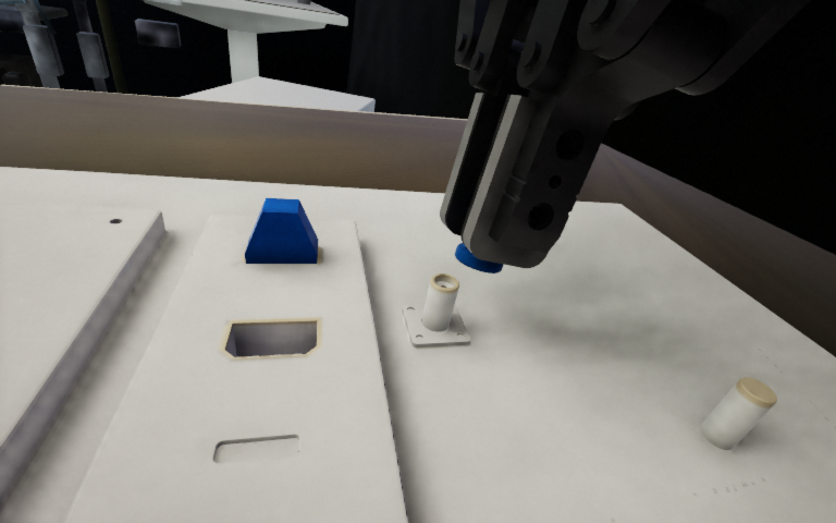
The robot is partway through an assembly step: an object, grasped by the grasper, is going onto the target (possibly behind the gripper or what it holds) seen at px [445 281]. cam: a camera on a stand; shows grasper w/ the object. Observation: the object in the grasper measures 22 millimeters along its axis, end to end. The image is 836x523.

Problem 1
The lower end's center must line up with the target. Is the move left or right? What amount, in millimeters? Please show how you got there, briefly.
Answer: Lower end at [477, 263], target at [445, 281]
Gap along the axis ≈ 4.4 mm
Pushed straight on, it lands at [474, 276]
Its miss has a component of 26.8 px right
Scale that way ≈ 3.57 px/mm
Offset = 26.8 / 3.57 = 7.5 mm
Final answer: Left, 7.5 mm

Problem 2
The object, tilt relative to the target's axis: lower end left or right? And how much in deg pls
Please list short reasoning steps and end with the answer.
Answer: Lower end at [477, 263]
10 mm back along its center line: [488, 230]
If it were straight, that would be at [486, 232]
The difference has a component of 2.4 px right
At about 3.73 px/mm, that's 2.4 / 3.73 = 0.6 mm
Its back end leans asin(0.6 / 10) = 3° that way, so its lower end points left
Final answer: Left, 3°

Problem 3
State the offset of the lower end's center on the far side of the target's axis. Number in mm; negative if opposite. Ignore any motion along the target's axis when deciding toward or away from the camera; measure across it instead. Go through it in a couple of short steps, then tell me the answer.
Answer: Lower end at [477, 263], target at [445, 281]
Gap along the axis ≈ 4.4 mm
Pushed straight on, it lands at [474, 276]
Its miss has a component of 11.7 px away from the camera
Scale that way ≈ 1.94 px/mm
Offset = 11.7 / 1.94 = 6.0 mm
Final answer: +6.0

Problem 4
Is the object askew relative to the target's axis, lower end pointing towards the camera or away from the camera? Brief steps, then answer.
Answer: If it were straight, the object would be seen about 60° from end-on
It's seen about 73° from end-on
Its back end leans 73 - 60 = 13° away from the camera, so its lower end points towards the camera
Final answer: Towards

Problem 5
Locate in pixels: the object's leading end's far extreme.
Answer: [478, 256]

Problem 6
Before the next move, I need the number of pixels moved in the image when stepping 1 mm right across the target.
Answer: 3.6
